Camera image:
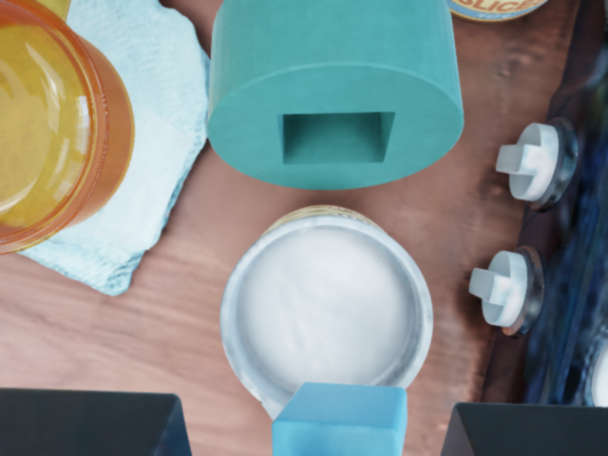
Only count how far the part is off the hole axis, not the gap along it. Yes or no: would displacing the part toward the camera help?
Yes
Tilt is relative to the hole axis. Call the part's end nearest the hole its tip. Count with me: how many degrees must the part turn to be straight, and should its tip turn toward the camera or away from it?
23 degrees, away from the camera.
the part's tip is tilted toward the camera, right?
yes
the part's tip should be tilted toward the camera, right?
no
